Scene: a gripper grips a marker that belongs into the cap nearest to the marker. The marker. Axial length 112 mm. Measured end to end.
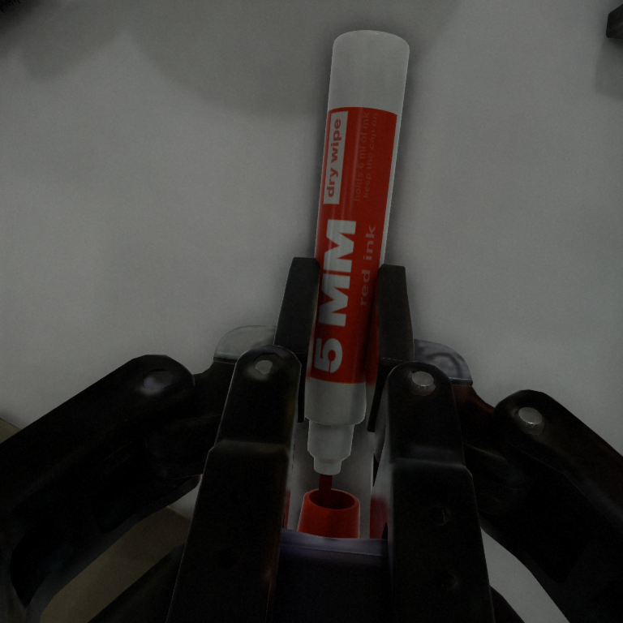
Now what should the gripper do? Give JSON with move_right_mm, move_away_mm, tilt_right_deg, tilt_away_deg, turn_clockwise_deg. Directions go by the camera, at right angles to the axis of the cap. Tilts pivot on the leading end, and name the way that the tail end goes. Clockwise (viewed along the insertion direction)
{"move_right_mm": 2.1, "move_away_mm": 1.6, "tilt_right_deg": 0, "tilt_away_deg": 2, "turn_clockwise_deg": 0}
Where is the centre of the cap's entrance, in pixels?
(331, 499)
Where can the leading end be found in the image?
(324, 492)
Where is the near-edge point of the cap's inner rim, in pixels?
(331, 508)
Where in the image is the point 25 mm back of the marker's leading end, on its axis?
(334, 398)
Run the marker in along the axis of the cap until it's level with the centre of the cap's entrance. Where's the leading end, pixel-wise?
(323, 500)
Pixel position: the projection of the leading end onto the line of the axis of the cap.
(332, 490)
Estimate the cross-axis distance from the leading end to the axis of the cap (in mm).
2.6
